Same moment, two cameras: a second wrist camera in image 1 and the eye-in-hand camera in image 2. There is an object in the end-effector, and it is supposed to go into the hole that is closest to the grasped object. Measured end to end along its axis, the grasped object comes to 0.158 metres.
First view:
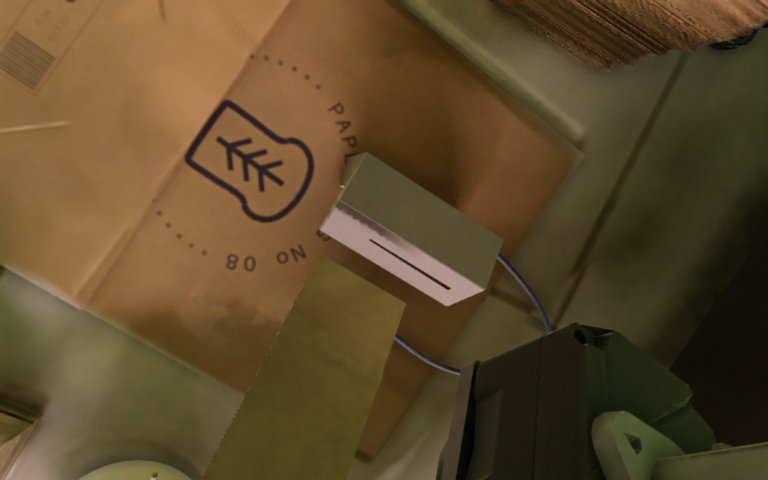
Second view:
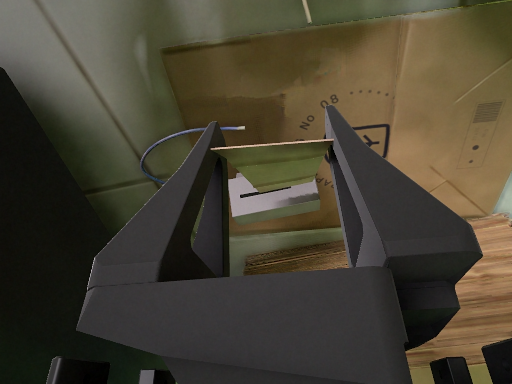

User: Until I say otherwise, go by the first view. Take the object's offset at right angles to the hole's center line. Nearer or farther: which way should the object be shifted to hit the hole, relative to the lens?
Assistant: Farther
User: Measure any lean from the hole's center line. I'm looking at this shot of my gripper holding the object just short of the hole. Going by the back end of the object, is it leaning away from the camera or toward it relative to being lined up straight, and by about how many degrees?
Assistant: Toward the camera, 15°
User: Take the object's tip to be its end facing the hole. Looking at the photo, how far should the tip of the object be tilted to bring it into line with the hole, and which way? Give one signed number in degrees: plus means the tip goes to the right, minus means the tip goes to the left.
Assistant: 4°
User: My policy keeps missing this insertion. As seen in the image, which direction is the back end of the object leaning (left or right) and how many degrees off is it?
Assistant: Right, 4 degrees
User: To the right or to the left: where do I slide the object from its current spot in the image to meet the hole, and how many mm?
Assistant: To the right, 17 mm
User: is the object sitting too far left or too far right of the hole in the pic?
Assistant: too far left
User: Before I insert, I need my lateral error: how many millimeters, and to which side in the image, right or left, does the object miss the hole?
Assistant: 17 mm, left
